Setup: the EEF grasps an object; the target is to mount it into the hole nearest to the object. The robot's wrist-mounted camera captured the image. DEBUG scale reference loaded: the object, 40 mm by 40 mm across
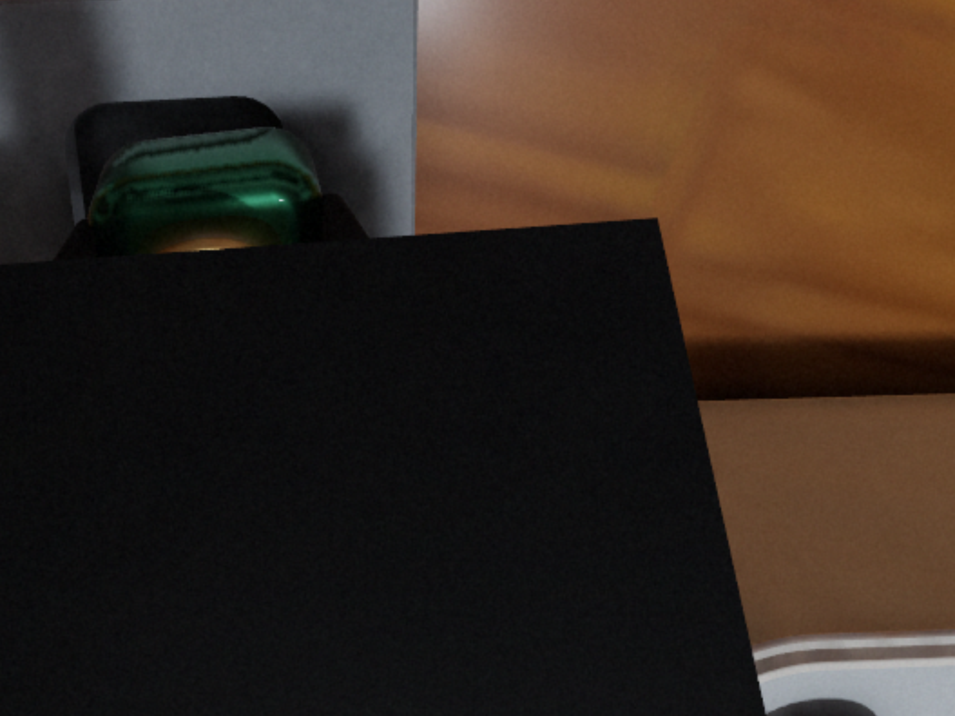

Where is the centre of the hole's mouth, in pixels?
[180, 202]
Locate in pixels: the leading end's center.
[215, 227]
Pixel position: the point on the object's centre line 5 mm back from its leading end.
[215, 238]
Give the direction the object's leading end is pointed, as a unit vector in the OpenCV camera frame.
[-0.07, -0.37, 0.93]
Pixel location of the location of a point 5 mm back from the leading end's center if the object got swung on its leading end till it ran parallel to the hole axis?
[215, 238]
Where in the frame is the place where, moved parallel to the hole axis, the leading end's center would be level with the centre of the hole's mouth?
[215, 222]
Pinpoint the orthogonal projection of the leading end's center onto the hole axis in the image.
[180, 207]
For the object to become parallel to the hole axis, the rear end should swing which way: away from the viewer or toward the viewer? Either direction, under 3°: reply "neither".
neither
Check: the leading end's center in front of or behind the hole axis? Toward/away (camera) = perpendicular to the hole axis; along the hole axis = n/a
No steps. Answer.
behind
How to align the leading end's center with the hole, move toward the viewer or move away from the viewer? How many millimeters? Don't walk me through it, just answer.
3.8 mm toward
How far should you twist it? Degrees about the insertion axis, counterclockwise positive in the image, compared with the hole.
-4
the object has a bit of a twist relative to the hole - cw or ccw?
ccw
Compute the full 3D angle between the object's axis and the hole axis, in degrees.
0
